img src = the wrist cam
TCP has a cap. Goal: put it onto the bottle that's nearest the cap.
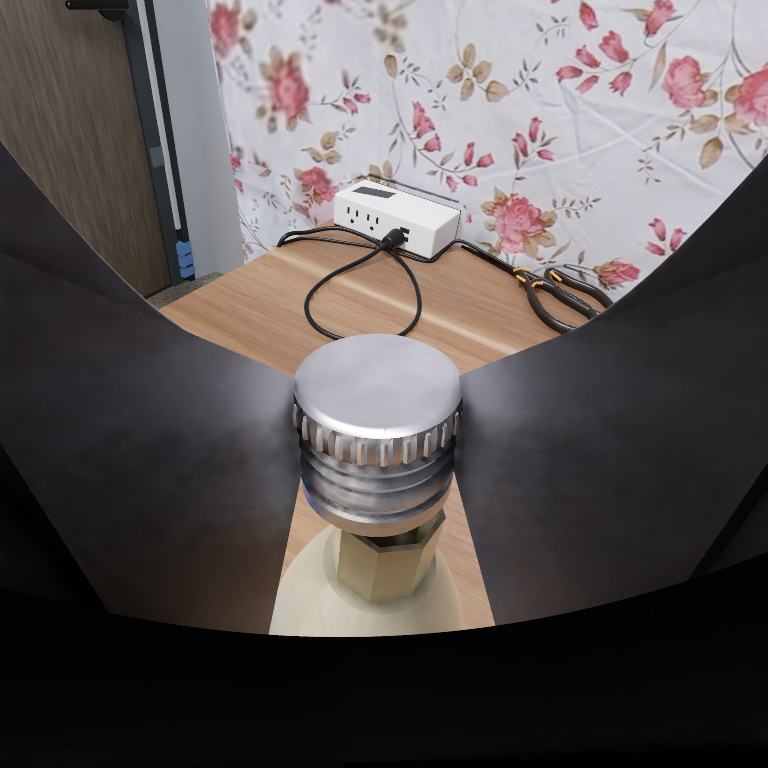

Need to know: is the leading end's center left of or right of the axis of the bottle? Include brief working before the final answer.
Leading end at (376, 477), bottle at (390, 504)
Gap along the axis ≈ 15.3 mm
Pushed straight on, it lands at (370, 516)
Its miss has a component of 17.8 px left
Scale that way ≈ 4.04 px/mm
Offset = 17.8 / 4.04 = 4.4 mm
Answer: left
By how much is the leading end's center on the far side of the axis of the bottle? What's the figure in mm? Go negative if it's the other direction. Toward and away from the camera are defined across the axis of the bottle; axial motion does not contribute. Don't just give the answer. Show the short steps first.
Leading end at (376, 477), bottle at (390, 504)
Gap along the axis ≈ 15.3 mm
Pushed straight on, it lands at (370, 516)
Its miss has a component of 15.9 px closer to the camera
Scale that way ≈ 3.4 px/mm
Offset = 15.9 / 3.4 = 4.7 mm
Answer: -4.7
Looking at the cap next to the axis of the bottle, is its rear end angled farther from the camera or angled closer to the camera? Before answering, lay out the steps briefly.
Leading end at (376, 477)
20 mm back along its center line: (377, 410)
If it were straight, that would be at (386, 414)
The difference has a component of 3.1 px farther from the camera
At about 3.51 px/mm, that's 3.1 / 3.51 = 0.9 mm
Its rear end leans asin(0.9 / 20) = 3° that way, so its leading end points closer to the camera
Answer: farther
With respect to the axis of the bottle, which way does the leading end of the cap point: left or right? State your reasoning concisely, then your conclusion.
Leading end at (376, 477)
20 mm back along its center line: (377, 410)
If it were straight, that would be at (386, 414)
The difference has a component of 9.8 px left
At about 5.01 px/mm, that's 9.8 / 5.01 = 2.0 mm
Its rear end leans asin(2.0 / 20) = 6° that way, so its leading end points right
Answer: right
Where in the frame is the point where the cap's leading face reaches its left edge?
(305, 468)
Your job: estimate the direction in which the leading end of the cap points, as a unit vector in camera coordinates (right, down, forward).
[-0.02, 0.79, 0.62]
